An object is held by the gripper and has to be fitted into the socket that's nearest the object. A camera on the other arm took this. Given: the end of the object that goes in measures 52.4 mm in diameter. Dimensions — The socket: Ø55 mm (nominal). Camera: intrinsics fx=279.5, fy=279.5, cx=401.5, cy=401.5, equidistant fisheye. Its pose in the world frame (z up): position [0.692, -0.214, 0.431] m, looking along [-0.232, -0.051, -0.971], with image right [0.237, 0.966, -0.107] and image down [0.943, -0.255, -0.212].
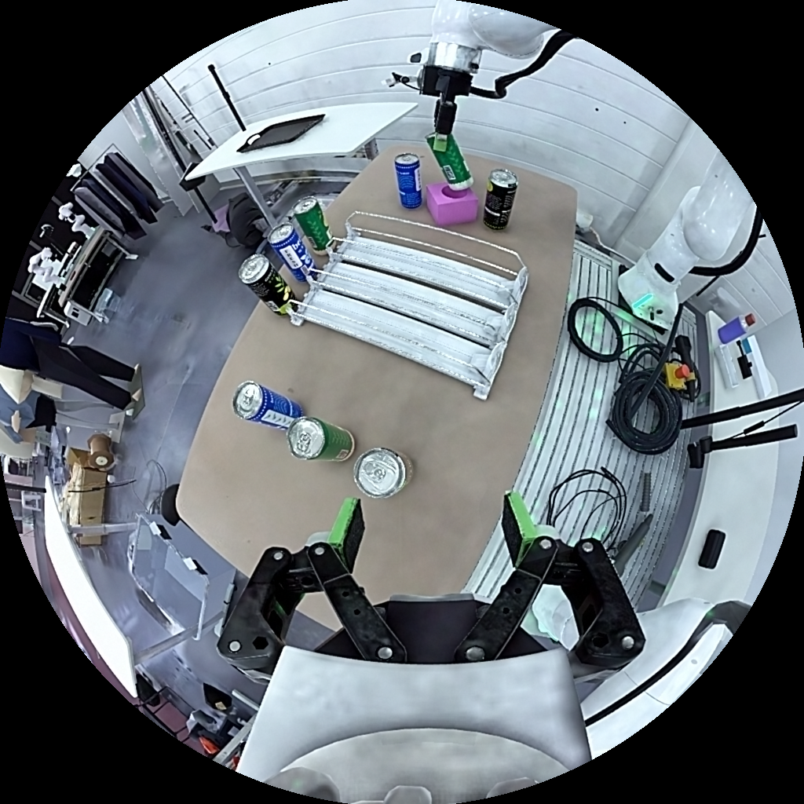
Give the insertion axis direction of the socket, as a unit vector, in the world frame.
[0.00, 0.00, -1.00]

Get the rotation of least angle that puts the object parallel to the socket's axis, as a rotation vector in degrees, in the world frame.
[-18, 19, 0]

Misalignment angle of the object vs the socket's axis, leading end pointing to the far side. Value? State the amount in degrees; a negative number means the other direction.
-11
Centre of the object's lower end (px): (462, 185)
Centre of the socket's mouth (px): (454, 191)
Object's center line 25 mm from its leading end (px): (458, 176)
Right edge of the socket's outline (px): (467, 192)
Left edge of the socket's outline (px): (441, 190)
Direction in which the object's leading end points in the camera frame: [0.46, 0.41, 0.79]
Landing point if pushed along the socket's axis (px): (462, 190)
